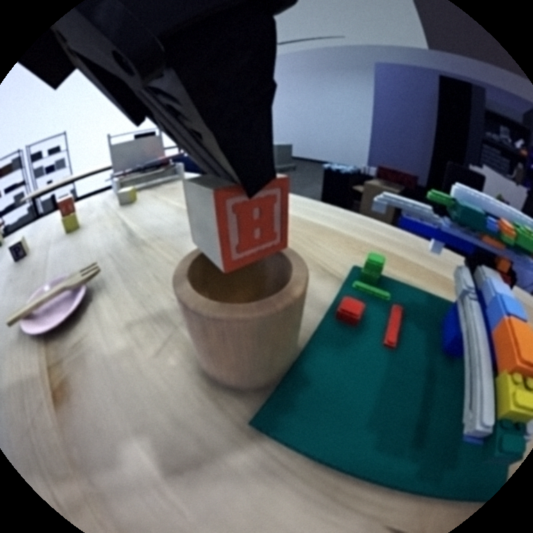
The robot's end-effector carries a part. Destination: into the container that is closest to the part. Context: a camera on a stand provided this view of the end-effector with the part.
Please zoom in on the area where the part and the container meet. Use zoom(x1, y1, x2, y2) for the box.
zoom(150, 160, 350, 360)
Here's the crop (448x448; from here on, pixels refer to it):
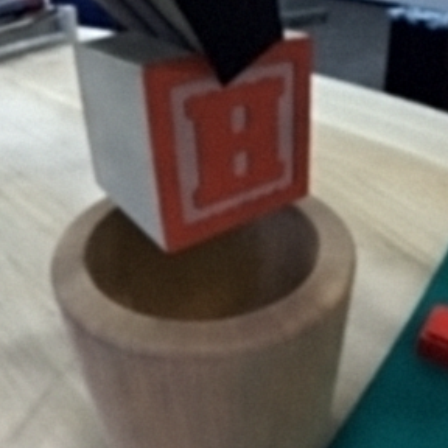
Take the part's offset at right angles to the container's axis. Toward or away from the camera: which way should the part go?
Toward the camera
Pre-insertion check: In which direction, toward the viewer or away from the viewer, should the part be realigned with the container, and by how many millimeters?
Toward the viewer, 4.2 mm
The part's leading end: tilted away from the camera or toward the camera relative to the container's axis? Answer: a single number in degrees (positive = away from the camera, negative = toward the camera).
-0.6
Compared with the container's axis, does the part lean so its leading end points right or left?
right
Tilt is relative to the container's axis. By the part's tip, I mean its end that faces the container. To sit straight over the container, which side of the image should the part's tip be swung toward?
Left
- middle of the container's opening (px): (201, 237)
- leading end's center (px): (197, 189)
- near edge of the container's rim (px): (207, 319)
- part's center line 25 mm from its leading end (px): (185, 58)
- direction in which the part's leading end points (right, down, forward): [0.02, 0.83, 0.56]
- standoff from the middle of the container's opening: 8.0 mm
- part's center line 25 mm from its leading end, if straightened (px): (190, 58)
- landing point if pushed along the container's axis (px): (199, 225)
